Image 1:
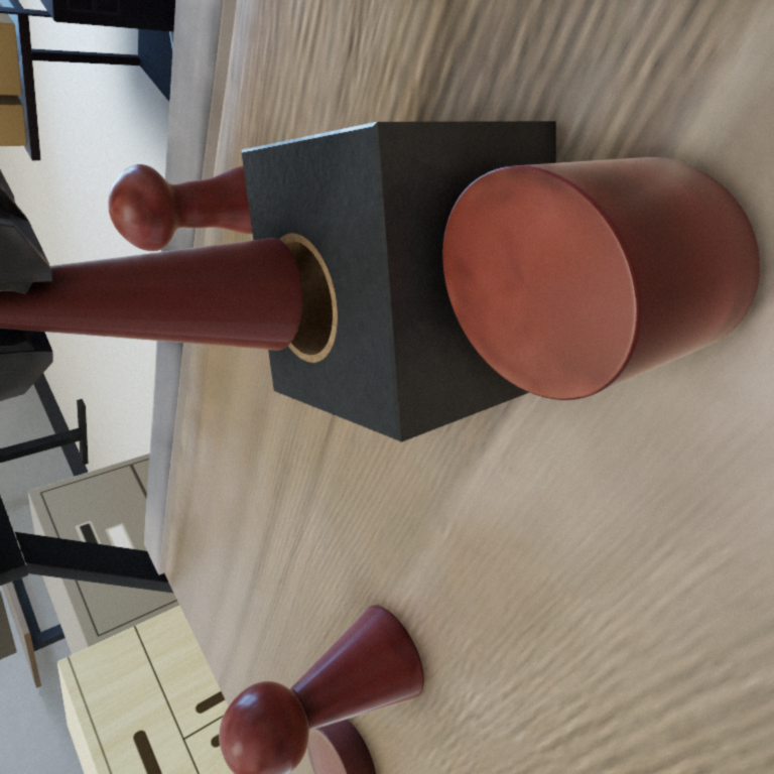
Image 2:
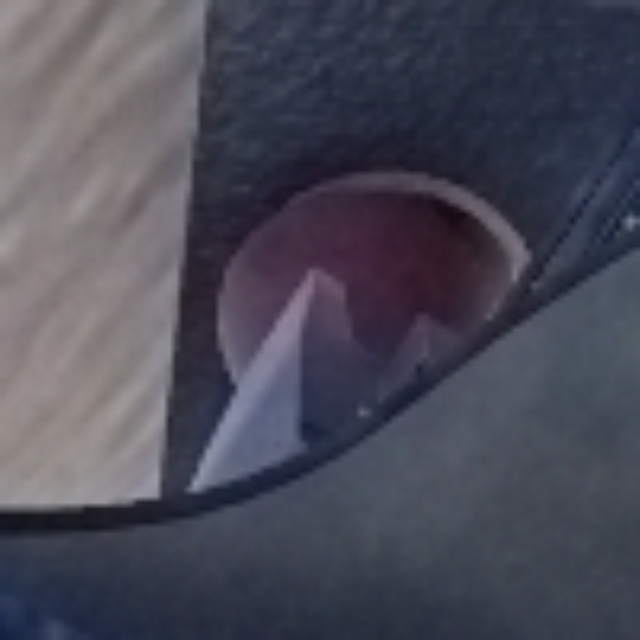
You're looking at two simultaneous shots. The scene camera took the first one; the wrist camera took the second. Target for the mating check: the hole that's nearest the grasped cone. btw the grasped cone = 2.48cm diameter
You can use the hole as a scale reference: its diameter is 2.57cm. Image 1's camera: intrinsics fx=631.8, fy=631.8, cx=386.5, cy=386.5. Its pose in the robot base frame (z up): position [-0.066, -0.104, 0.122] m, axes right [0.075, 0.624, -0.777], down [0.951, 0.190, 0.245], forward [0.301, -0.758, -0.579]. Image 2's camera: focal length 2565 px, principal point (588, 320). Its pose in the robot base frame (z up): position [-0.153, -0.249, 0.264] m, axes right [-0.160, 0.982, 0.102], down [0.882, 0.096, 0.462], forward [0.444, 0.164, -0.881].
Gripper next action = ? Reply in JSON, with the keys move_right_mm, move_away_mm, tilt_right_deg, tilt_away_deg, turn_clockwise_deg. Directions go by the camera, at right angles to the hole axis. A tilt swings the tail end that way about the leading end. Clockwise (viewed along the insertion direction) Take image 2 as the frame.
{"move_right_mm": 3.0, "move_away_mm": 2.0, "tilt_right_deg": -1, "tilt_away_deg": 8, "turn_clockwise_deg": 0}
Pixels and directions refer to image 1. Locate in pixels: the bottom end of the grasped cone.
(275, 294)
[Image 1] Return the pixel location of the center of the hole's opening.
(300, 299)
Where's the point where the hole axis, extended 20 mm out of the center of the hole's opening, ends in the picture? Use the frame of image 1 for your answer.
(217, 315)
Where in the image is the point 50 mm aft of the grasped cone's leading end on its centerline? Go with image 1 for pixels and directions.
(21, 300)
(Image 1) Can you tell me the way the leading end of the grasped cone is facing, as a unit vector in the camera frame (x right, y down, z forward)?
[0.79, -0.11, 0.61]
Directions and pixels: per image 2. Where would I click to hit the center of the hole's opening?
(386, 313)
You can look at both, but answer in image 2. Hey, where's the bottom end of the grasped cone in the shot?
(354, 317)
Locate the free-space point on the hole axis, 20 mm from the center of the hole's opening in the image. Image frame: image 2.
(394, 418)
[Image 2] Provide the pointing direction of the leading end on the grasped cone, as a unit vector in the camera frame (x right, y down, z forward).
[-0.11, -0.33, 0.94]
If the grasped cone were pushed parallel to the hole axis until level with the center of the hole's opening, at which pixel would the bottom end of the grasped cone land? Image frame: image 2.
(353, 295)
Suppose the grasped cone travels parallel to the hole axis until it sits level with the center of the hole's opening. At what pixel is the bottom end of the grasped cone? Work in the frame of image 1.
(291, 291)
